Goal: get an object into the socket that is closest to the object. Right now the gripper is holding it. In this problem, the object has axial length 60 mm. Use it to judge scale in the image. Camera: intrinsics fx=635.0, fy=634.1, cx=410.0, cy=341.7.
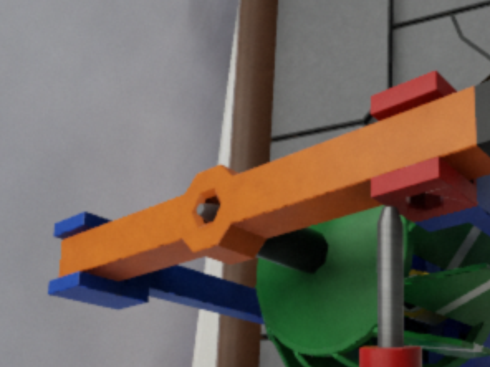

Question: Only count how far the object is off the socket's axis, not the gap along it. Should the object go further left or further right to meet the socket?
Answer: right
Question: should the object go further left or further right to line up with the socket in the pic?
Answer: further right
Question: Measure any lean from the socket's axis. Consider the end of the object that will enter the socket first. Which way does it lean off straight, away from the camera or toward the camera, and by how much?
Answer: Toward the camera, 13°
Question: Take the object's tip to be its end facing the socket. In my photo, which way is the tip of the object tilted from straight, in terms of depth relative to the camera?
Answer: Toward the camera
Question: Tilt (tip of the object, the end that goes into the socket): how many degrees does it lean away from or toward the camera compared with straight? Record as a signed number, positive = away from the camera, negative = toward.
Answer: -13°
